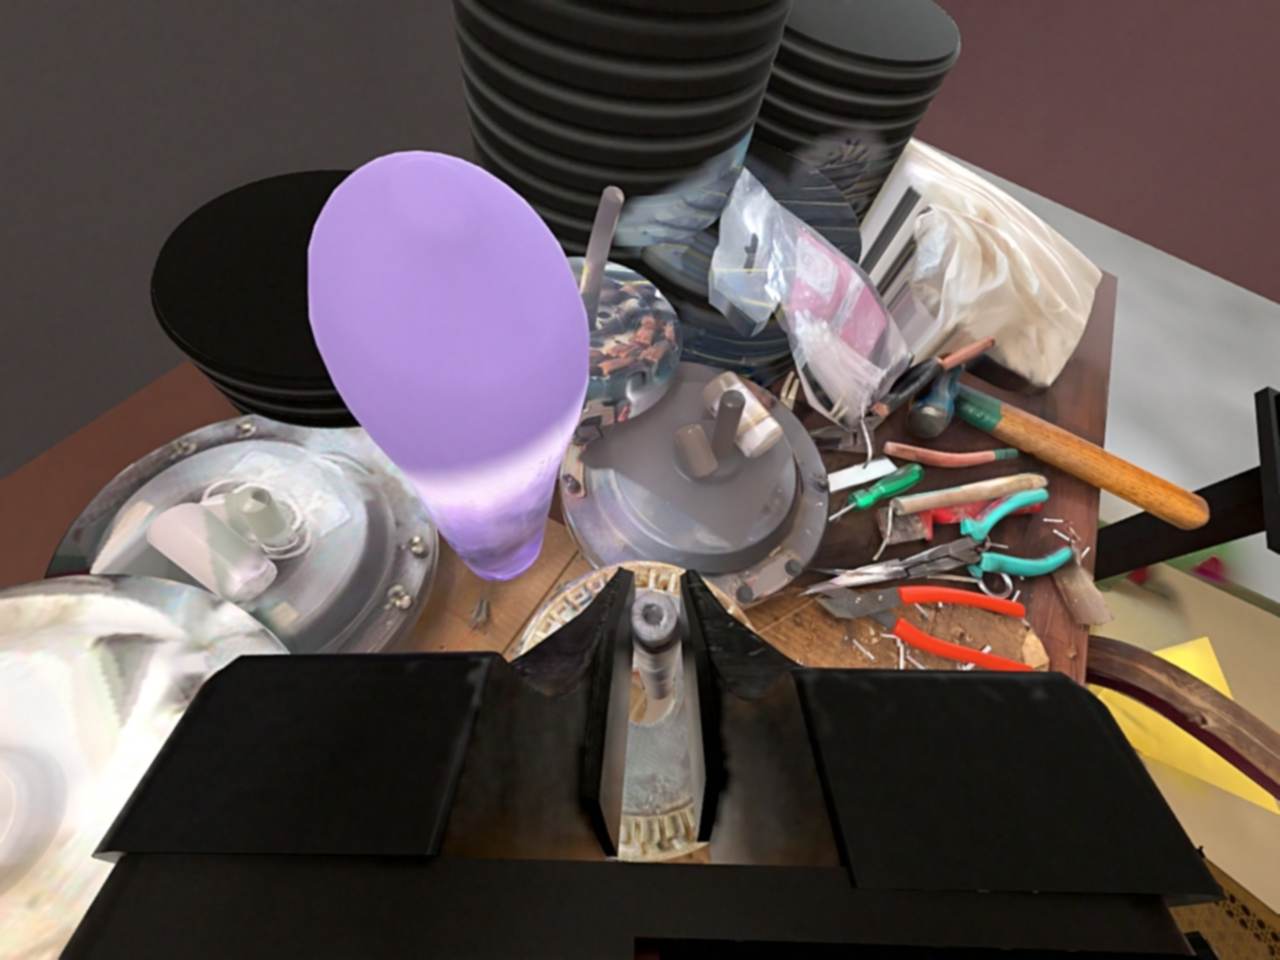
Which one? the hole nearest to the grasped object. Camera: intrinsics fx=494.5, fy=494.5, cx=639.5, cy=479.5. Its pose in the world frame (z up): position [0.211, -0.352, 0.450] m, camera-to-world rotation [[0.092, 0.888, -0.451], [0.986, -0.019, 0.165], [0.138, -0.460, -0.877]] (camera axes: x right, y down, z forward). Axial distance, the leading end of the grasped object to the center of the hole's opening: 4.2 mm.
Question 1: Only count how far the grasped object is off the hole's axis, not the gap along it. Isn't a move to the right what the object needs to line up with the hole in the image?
No
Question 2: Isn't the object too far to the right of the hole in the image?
Yes
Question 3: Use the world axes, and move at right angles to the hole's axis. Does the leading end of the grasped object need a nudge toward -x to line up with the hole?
No
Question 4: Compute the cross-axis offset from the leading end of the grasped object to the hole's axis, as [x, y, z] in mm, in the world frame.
[2.9, -5.1, 0.0]
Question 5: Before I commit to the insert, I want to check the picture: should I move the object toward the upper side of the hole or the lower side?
Move it toward the lower side in the picture.
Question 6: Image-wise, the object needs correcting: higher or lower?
Lower
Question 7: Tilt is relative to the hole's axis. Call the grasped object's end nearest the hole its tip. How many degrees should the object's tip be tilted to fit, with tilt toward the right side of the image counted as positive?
-10°
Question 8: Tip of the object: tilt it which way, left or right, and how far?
10° to the left
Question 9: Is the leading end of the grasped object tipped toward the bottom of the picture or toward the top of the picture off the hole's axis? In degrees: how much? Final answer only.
3° down
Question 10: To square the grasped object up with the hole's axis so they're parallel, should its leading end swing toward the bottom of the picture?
No
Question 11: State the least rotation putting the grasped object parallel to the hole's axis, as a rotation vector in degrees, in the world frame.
[-10, 4, 0]
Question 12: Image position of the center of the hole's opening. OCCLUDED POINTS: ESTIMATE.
(646, 692)
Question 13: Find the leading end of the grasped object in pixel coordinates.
(657, 683)
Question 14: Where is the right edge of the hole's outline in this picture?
(675, 692)
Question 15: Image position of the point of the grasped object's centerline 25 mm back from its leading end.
(657, 674)
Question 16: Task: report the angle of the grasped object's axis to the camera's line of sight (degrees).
8
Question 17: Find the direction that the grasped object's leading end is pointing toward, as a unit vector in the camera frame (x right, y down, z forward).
[0.04, 0.51, 0.86]
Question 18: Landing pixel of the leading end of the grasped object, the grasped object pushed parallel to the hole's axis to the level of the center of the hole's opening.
(656, 684)
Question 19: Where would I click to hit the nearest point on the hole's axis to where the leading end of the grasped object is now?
(647, 691)
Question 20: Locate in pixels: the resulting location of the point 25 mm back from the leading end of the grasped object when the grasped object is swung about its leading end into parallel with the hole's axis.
(668, 677)
